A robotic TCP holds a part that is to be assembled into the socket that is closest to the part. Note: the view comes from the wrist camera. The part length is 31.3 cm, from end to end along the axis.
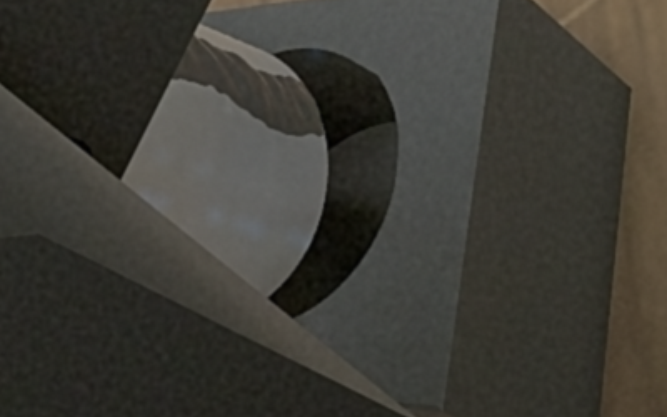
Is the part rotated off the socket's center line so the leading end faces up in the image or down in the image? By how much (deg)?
up, 8°
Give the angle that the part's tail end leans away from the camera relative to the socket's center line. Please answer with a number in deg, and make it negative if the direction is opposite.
-7
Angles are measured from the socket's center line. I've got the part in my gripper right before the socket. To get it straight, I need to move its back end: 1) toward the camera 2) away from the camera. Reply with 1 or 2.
2
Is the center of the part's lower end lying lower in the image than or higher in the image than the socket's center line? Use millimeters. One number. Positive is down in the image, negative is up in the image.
5
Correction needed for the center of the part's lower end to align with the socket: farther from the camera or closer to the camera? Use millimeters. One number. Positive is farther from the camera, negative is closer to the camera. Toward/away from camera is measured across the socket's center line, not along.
-7
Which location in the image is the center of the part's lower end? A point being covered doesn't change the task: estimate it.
(210, 183)
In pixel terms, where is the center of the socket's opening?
(269, 184)
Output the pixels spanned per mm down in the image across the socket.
6.3
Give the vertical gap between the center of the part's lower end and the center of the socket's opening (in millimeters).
5 mm
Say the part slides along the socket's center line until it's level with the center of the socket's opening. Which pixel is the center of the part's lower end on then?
(227, 193)
